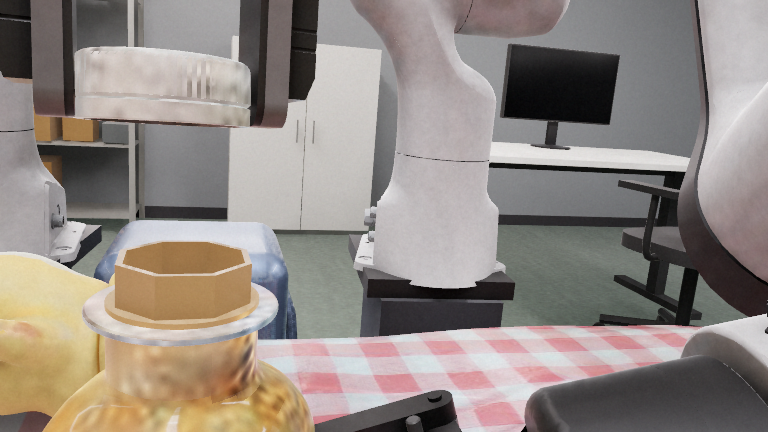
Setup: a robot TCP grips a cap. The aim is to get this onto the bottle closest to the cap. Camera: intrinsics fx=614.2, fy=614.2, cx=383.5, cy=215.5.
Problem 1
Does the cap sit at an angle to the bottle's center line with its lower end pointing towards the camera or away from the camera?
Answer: towards
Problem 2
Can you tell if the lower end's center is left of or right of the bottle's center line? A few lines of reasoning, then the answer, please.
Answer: Lower end at (165, 123), bottle at (185, 256)
Gap along the axis ≈ 29.3 mm
Pushed straight on, it lands at (164, 254)
Its miss has a component of 20.7 px left
Scale that way ≈ 4.71 px/mm
Offset = 20.7 / 4.71 = 4.4 mm
Final answer: left
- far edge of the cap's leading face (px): (166, 124)
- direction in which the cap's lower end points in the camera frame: [-0.05, 0.99, 0.11]
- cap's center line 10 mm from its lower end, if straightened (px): (165, 75)
